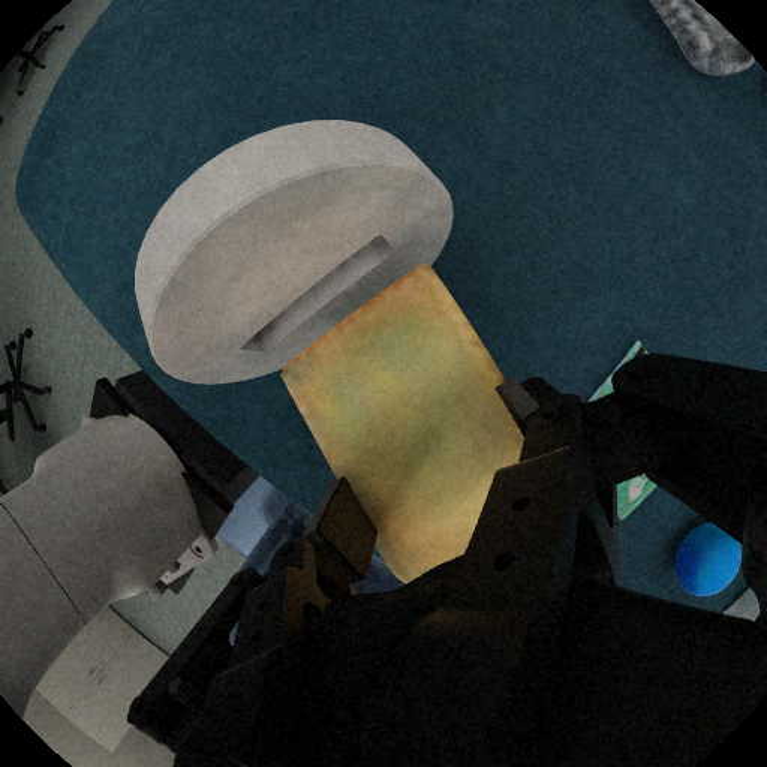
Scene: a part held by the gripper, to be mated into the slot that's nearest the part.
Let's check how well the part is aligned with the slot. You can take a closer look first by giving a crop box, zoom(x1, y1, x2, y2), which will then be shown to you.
zoom(170, 170, 640, 640)
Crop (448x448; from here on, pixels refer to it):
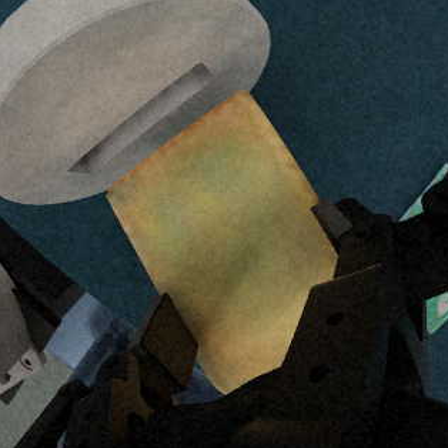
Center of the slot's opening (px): [138, 124]
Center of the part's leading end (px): [175, 141]
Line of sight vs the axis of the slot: 64 deg
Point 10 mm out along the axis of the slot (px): [149, 144]
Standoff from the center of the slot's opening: 13 mm
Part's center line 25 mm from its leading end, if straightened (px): [208, 195]
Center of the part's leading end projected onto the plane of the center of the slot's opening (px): [159, 115]
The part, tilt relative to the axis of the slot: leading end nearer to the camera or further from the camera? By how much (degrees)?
1 deg nearer
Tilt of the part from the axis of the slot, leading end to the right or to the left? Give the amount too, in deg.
1 deg left
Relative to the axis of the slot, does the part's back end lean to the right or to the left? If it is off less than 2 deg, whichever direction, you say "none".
none
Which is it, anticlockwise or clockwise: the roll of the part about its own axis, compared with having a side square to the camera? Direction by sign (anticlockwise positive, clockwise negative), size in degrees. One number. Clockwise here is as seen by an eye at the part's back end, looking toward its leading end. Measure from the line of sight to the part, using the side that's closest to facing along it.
14
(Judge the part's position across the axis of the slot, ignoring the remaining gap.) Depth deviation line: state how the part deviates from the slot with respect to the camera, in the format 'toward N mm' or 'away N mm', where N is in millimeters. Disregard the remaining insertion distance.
away 3 mm
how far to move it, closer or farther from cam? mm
closer, 3 mm
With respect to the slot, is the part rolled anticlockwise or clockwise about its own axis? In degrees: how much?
1 deg clockwise
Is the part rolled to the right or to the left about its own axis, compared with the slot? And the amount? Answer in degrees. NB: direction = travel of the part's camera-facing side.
1 deg right
